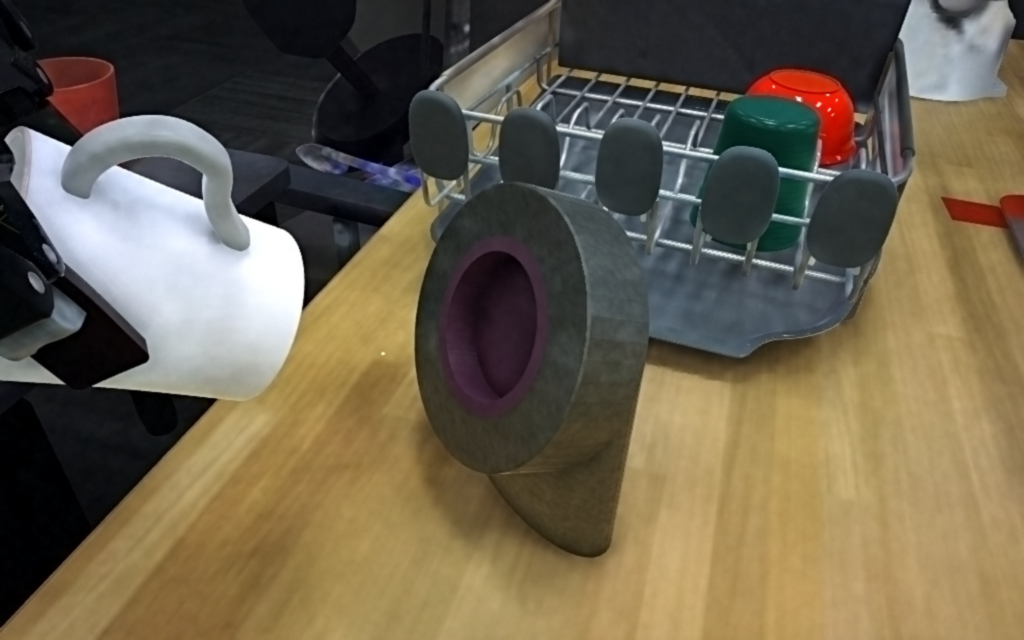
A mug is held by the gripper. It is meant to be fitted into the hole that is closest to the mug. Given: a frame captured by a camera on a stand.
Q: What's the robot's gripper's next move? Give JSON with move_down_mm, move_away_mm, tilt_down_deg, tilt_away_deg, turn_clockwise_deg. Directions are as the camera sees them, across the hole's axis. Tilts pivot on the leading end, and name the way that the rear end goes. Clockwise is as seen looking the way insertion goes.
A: {"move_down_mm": -4.1, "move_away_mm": -8.0, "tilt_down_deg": 7, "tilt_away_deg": 7, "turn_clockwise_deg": 0}
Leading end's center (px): (257, 313)
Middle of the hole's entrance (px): (488, 325)
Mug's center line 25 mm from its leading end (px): (188, 298)
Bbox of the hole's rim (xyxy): [446, 250, 537, 401]
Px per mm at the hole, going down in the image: 2.3
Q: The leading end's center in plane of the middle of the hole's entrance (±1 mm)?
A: No
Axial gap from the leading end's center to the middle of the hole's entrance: 96.9 mm
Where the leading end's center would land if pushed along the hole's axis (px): (476, 334)
